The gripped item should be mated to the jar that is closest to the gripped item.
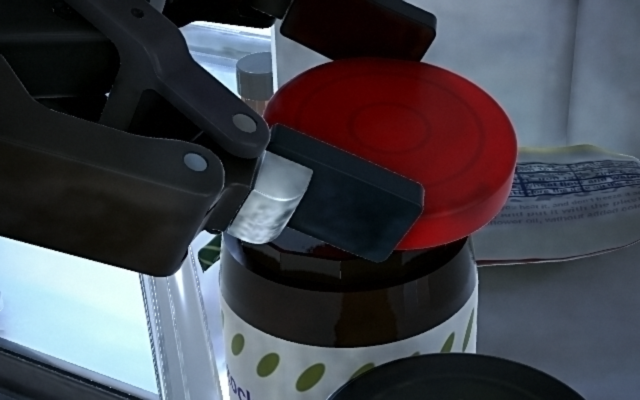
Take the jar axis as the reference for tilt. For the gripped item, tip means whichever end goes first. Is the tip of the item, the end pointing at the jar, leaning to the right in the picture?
No
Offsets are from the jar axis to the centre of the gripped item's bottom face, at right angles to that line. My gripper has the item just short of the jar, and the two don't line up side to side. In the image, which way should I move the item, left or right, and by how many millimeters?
Left, 10.3 mm
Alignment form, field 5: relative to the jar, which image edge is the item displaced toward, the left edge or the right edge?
Right edge
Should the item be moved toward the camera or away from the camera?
toward the camera
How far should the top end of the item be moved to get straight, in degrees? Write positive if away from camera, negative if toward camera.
+11°
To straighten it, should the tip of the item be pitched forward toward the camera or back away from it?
The tip should be pitched forward toward the camera.
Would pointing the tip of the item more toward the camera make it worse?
No
